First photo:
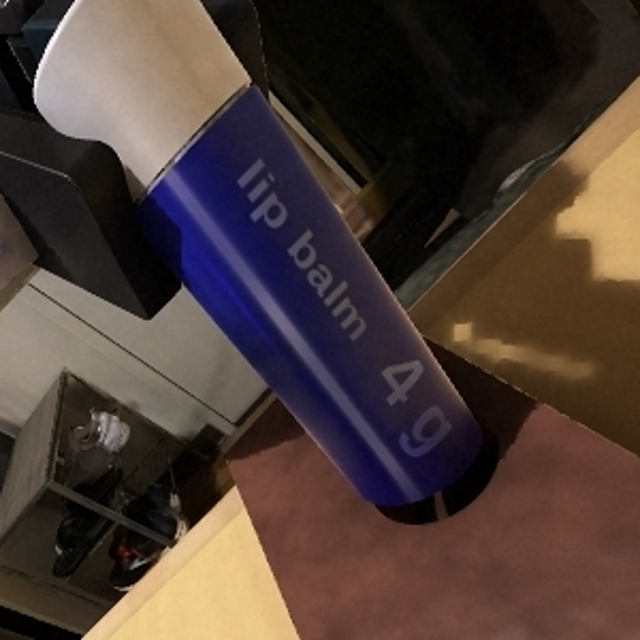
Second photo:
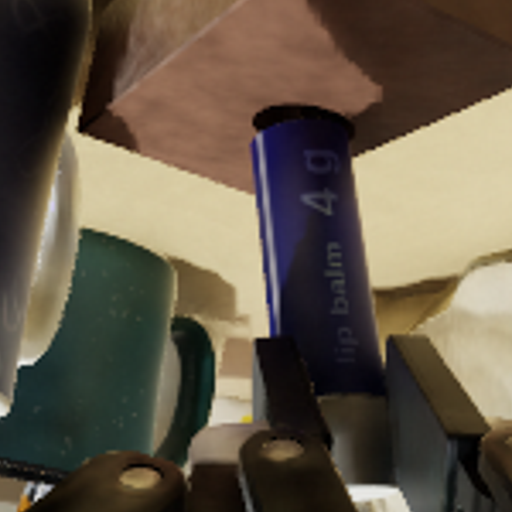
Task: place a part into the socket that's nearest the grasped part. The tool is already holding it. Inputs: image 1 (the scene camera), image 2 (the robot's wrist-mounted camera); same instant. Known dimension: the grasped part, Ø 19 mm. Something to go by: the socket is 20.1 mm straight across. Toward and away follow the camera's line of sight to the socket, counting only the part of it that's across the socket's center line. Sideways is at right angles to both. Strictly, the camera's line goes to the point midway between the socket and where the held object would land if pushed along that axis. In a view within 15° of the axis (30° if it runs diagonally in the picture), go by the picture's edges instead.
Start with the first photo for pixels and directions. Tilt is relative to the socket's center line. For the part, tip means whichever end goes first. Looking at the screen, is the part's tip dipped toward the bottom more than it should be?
Yes
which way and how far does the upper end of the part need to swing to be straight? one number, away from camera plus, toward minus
-8.9°
